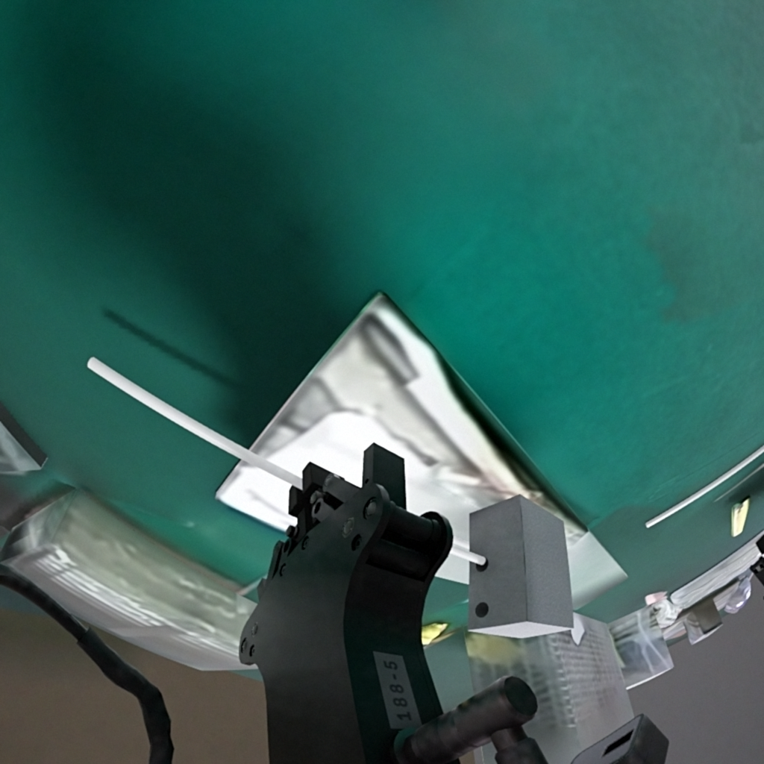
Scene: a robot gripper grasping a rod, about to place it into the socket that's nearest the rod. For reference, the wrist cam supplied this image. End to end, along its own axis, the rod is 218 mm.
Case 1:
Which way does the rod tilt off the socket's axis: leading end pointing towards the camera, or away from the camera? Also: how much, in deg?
Towards, 5°

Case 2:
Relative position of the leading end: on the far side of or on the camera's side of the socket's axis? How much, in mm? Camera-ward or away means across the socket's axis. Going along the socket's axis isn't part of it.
Camera's side, 2 mm

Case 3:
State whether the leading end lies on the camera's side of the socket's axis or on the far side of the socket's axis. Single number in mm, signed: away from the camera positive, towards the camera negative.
-2
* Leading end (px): (483,561)
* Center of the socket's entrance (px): (482,564)
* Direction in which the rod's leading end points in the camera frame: [0.79, 0.50, 0.35]
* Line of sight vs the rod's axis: 44°

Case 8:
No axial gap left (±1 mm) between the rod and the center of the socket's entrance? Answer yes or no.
No
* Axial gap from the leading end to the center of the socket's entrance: 3 mm
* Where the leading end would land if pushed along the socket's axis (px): (486,562)
